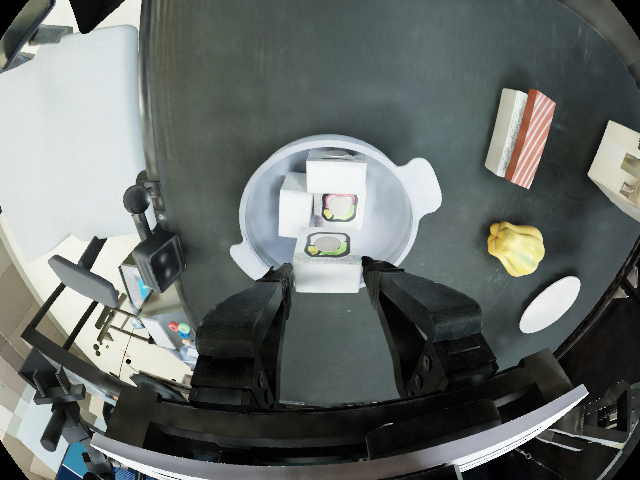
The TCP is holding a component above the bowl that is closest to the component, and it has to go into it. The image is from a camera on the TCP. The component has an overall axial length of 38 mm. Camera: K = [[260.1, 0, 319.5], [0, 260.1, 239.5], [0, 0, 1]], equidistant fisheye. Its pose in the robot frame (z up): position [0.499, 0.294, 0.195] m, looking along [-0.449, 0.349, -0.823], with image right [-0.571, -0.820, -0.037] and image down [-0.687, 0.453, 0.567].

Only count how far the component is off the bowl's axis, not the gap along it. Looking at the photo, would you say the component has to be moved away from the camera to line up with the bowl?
No
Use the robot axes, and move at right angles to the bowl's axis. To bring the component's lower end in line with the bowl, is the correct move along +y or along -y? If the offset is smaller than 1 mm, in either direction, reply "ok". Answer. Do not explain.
-y
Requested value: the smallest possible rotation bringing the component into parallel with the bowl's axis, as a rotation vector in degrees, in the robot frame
[0, -1, 0]
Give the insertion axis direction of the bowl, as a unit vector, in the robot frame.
[0.00, 0.00, -1.00]
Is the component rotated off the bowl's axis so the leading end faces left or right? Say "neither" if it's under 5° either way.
neither
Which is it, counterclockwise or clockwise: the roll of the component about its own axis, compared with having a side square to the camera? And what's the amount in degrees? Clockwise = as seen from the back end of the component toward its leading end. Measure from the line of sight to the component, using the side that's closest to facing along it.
Counterclockwise, 1.6°
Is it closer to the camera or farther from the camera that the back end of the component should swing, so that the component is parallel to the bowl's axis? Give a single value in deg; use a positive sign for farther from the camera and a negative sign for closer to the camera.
0.7
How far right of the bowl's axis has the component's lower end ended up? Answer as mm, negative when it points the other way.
-0.4
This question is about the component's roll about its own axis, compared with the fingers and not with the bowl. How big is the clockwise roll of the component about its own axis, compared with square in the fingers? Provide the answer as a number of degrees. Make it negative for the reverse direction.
-0.1
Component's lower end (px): (328, 240)
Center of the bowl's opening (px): (329, 229)
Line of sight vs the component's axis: 34.1°
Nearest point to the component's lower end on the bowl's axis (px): (329, 230)
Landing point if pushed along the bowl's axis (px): (328, 239)
